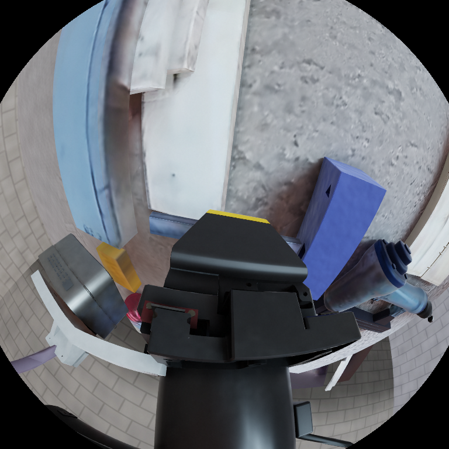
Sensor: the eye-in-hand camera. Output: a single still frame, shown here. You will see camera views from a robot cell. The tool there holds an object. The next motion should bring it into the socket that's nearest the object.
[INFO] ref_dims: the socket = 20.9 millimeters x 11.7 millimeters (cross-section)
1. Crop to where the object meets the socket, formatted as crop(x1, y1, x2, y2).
crop(240, 200, 340, 300)
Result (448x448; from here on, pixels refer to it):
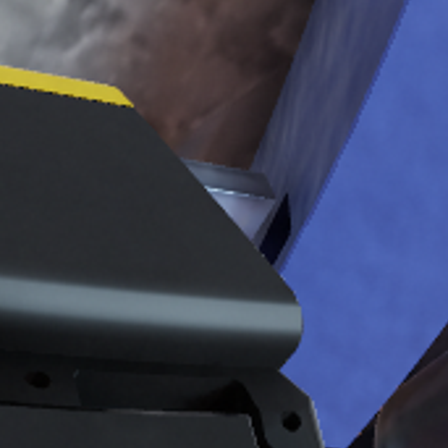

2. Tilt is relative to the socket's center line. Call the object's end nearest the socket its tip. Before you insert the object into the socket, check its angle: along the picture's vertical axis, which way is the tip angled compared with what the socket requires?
Up

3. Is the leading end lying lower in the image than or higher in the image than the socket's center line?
Higher

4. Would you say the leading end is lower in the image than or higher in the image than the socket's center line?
Higher

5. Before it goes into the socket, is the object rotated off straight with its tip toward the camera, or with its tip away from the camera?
It's rotated with its tip away from the camera.

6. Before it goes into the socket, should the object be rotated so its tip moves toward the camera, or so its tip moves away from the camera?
It should be rotated so its tip moves toward the camera.

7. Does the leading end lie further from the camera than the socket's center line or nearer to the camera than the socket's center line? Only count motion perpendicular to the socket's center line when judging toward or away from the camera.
Further
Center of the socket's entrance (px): [269, 250]
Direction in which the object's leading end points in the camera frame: [0.98, 0.18, 0.11]
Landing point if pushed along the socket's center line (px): [270, 222]
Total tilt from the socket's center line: 17°
